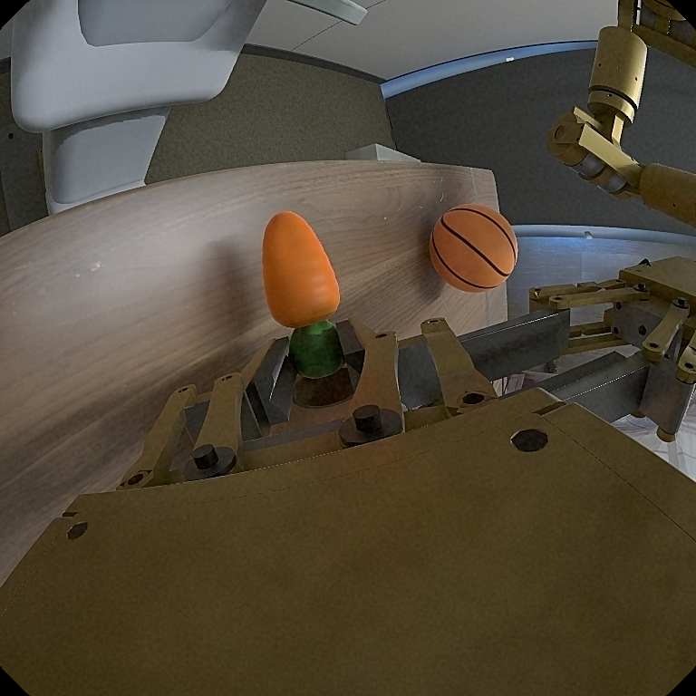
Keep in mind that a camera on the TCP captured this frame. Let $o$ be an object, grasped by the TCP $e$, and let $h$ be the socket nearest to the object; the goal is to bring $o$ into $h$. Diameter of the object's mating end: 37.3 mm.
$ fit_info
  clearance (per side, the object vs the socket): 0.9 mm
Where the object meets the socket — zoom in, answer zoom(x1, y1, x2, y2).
zoom(160, 180, 490, 510)
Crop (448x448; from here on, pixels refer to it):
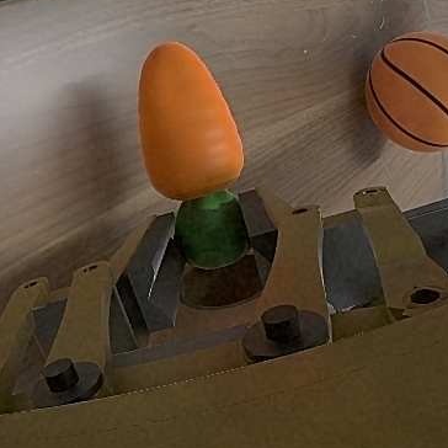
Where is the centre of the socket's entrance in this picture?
x=227, y=278
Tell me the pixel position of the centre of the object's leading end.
x=222, y=264
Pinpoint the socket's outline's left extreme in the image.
x=181, y=291
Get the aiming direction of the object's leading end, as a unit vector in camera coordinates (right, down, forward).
[0.24, 0.95, 0.18]
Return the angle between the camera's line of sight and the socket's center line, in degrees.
61°
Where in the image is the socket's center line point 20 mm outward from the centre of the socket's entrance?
x=215, y=234
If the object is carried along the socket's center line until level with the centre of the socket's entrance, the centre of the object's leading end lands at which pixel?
x=224, y=270
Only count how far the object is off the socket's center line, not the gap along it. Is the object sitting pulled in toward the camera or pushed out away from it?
Pushed out away from the camera, 7.4 mm.
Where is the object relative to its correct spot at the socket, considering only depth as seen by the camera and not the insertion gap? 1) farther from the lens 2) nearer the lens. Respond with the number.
1
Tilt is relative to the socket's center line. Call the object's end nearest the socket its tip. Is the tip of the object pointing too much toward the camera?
Yes
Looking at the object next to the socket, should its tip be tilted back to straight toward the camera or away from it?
Its tip should be tilted back away from the camera.
